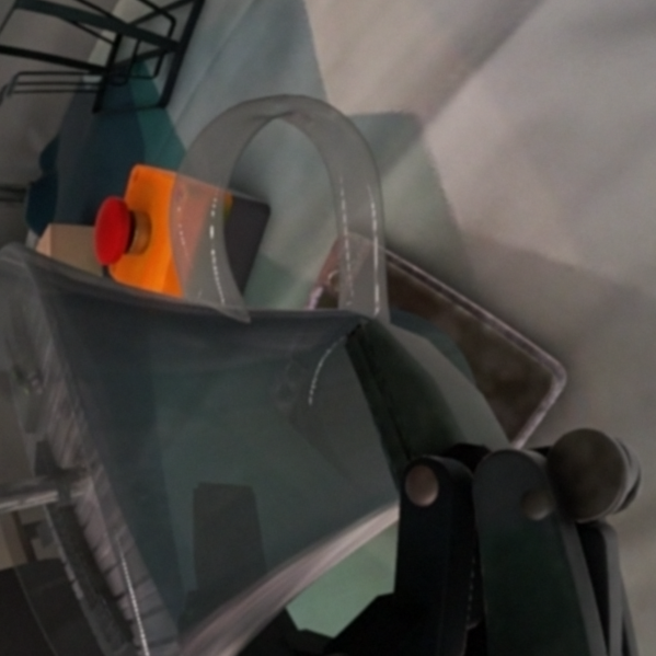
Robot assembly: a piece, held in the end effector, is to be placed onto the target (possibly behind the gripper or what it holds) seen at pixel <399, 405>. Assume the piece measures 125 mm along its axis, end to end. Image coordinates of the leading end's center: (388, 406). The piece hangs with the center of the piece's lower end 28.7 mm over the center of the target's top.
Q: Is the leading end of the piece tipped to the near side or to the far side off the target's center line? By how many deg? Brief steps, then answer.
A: If it were straight, the piece would be seen about 31° from end-on
It's seen about 30° from end-on
Its back end leans 31 - 30 = 1° to the near side, so its leading end points to the far side
Answer: 1° to the far side
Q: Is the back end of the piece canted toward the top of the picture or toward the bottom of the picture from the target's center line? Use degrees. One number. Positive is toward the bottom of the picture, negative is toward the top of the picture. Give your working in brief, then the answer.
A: Leading end at (388, 406)
50 mm back along its center line: (300, 434)
If it were straight, that would be at (297, 432)
The difference has a component of 2.4 px toward the bottom of the picture
At about 3.6 px/mm, that's 2.4 / 3.6 = 0.7 mm
Its back end leans asin(0.7 / 50) = 1° that way, so its leading end points toward the top of the picture
Answer: +1
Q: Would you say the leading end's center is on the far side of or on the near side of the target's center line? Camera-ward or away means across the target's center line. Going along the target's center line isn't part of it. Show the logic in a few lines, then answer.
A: Leading end at (388, 406), target at (399, 405)
Gap along the axis ≈ 28.7 mm
Pushed straight on, it lands at (421, 396)
Its miss has a component of 23.9 px to the near side
Scale that way ≈ 2.03 px/mm
Offset = 23.9 / 2.03 = 11.8 mm
Answer: Near side
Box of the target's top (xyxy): [284, 249, 561, 555]
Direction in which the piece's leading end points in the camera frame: [0.65, -0.10, 0.76]
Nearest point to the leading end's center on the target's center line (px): (363, 416)
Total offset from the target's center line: 11.8 mm
